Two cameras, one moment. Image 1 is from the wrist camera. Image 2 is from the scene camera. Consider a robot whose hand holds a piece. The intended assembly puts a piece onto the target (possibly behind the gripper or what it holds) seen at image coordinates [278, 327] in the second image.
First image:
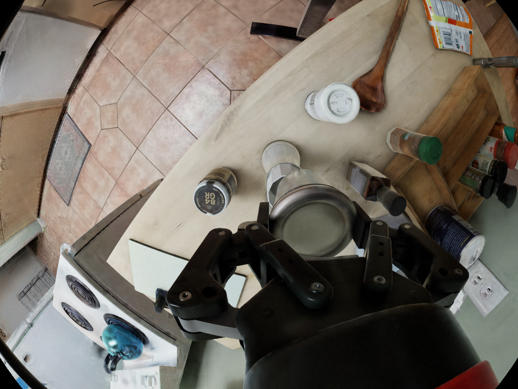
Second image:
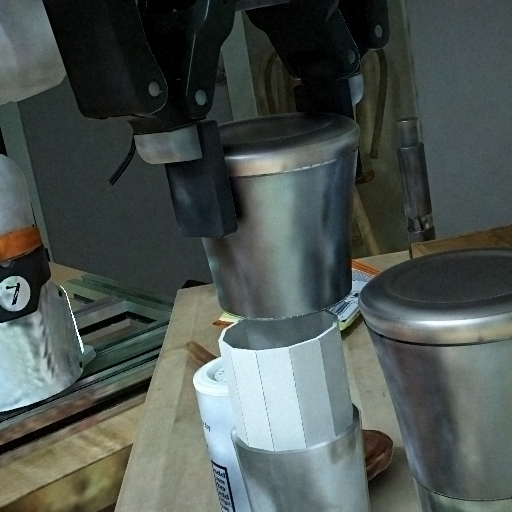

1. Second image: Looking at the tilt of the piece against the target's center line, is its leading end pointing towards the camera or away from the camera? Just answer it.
Away
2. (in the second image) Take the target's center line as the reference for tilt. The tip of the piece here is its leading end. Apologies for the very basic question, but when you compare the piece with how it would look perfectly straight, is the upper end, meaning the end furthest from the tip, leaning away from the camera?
No
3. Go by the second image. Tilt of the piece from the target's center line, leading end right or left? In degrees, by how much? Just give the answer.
Left, 3 degrees
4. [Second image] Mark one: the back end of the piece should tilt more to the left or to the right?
left
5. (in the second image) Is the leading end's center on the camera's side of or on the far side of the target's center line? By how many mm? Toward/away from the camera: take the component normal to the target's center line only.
Far side, 12.1 mm
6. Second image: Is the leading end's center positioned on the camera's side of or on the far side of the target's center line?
Far side
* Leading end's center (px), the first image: [302, 193]
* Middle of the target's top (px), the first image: [288, 195]
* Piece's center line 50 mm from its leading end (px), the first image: [311, 223]
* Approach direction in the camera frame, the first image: [0.05, -0.37, 0.93]
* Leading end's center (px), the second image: [285, 295]
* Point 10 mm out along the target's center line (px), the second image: [273, 301]
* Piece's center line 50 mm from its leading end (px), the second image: [268, 160]
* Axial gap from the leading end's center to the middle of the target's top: 7.6 mm
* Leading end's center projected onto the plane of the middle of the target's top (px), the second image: [289, 314]
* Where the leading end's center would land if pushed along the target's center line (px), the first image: [301, 190]
